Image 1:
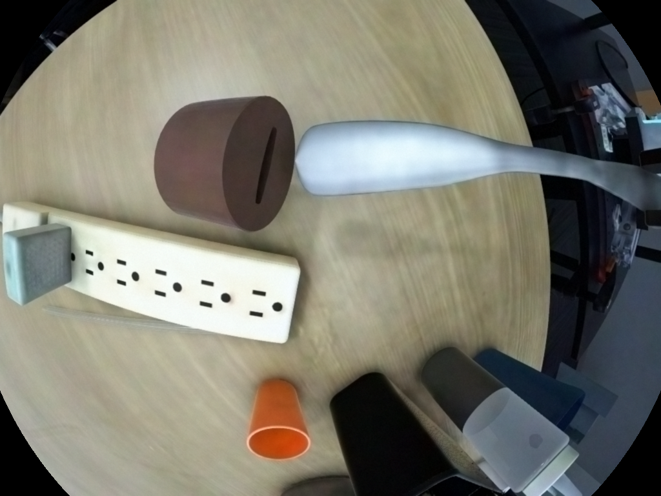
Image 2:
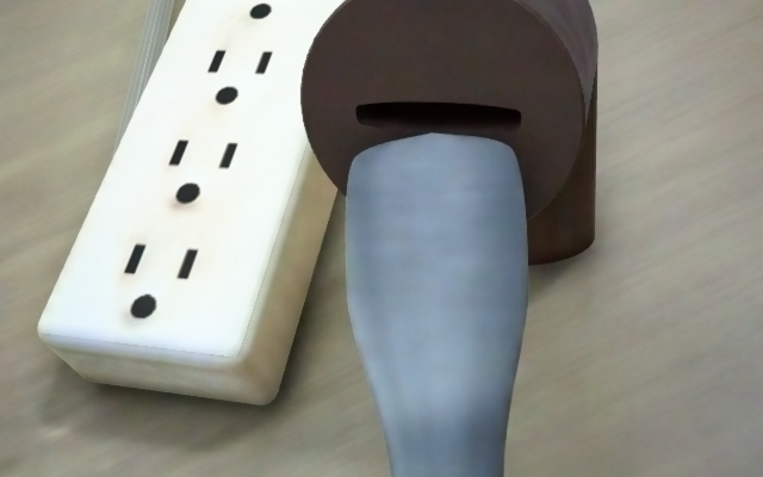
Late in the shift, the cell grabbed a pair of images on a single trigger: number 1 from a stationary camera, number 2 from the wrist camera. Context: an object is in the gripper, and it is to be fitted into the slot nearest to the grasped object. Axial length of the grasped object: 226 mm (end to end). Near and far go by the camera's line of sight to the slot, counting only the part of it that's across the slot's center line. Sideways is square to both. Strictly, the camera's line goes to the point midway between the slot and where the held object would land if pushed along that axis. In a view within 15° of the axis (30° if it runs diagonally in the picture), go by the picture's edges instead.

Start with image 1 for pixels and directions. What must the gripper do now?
Swing the object's tail end 12 deg down in the image and 4 deg toward the camera, pivoting on its leading end. Shift the object 2.3 mm down in the image and 1.6 mm away from the camera. Then slide it straight in.
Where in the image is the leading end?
[296, 160]
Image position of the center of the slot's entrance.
[266, 164]
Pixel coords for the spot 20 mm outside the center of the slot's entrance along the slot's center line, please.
[324, 172]
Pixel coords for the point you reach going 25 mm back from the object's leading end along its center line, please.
[380, 156]
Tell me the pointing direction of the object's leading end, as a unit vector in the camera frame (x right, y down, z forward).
[-0.98, -0.01, 0.20]
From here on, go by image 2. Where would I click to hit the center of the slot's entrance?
[436, 118]
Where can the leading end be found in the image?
[433, 138]
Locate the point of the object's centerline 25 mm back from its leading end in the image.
[434, 234]
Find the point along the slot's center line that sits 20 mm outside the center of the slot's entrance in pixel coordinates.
[406, 179]
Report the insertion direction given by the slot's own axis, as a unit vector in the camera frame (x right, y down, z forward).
[0.26, -0.52, 0.81]
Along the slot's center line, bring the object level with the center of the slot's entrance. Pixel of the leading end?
[448, 107]
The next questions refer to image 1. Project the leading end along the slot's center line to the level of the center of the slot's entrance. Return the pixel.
[264, 157]
